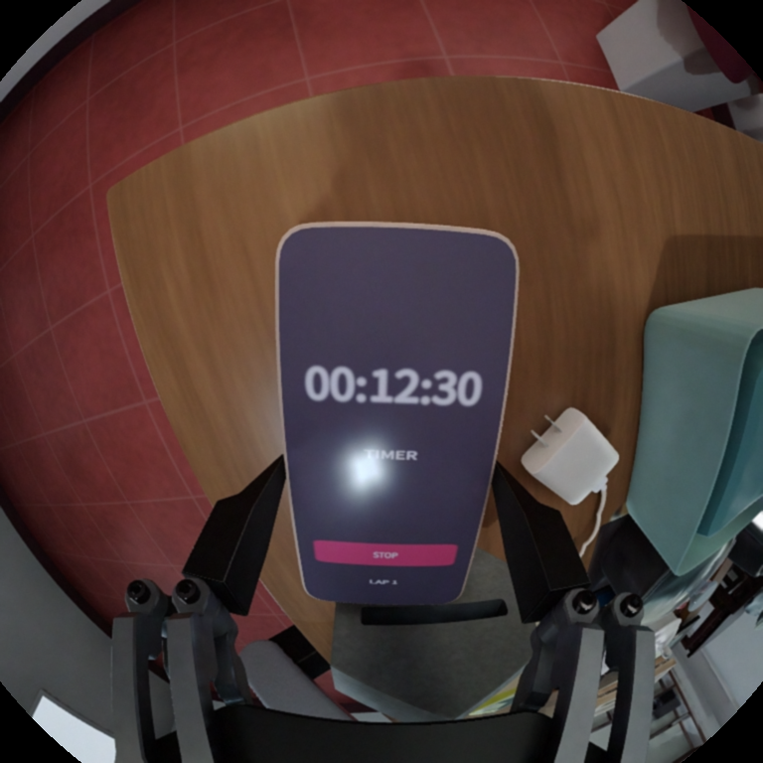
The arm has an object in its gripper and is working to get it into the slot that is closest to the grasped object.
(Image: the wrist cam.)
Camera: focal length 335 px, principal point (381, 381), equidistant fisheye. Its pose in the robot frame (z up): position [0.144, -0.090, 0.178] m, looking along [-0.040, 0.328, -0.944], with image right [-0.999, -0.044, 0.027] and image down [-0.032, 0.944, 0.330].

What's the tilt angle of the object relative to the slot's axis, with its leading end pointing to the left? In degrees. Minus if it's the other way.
-1

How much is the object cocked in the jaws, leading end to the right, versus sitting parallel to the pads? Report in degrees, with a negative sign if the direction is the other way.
0

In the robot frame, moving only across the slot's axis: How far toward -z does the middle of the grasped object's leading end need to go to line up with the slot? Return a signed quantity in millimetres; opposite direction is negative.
-2.6

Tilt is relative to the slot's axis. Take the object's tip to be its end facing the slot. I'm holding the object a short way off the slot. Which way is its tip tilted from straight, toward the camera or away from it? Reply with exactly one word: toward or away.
toward

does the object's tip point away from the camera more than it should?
no

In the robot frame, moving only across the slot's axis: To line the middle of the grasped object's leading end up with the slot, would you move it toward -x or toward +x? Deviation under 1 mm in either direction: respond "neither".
-x

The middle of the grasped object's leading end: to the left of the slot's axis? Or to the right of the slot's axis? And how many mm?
Left, 28.0 mm

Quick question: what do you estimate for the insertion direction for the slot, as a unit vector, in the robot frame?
[0.00, 1.00, 0.00]

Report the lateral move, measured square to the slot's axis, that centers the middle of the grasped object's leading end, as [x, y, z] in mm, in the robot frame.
[-28.3, 0.0, 2.6]

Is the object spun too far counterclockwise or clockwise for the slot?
Clockwise

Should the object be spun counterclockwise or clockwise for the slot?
Counterclockwise

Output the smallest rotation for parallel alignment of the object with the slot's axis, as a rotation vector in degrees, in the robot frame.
[-3, 0, -1]
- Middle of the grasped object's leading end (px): (382, 599)
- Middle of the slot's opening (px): (436, 614)
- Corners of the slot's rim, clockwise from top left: (360, 606), (503, 598), (509, 614), (360, 624)
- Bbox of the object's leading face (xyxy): [316, 590, 447, 606]
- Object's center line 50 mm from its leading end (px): (386, 526)
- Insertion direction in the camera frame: [-0.04, 0.94, 0.33]
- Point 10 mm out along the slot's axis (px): (439, 604)
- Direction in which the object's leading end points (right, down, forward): [-0.03, 0.96, 0.28]
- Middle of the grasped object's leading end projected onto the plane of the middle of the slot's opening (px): (381, 612)
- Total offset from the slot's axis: 28.4 mm
